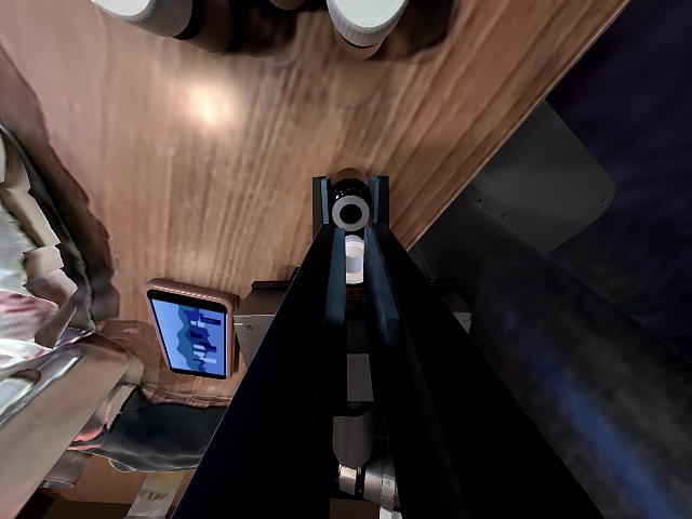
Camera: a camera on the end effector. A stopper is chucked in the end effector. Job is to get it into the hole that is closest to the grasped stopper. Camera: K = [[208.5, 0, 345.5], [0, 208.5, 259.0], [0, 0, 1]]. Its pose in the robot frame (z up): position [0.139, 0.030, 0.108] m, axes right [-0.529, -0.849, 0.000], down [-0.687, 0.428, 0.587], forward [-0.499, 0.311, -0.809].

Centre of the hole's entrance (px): (350, 214)
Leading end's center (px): (351, 246)
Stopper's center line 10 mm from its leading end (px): (352, 260)
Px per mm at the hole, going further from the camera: 1.9
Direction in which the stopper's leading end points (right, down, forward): [-0.01, -0.52, 0.85]
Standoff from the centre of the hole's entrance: 29.7 mm
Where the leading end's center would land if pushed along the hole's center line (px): (350, 214)
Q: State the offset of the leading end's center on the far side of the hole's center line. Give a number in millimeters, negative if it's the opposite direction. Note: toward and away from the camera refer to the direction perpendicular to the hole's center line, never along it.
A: -0.1
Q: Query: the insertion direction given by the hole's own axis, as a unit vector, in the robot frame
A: [0.00, 0.00, -1.00]
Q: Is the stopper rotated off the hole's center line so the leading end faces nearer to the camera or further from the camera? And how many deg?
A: 4° further
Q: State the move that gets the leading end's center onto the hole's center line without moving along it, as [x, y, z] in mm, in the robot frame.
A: [-0.3, -0.2, 0.0]
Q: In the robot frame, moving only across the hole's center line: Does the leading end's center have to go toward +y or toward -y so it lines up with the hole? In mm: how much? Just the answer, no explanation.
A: 0.2 mm -y
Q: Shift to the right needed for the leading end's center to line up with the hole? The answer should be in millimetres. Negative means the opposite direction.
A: 0.3
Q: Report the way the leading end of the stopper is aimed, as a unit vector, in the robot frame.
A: [-0.06, 0.05, -1.00]
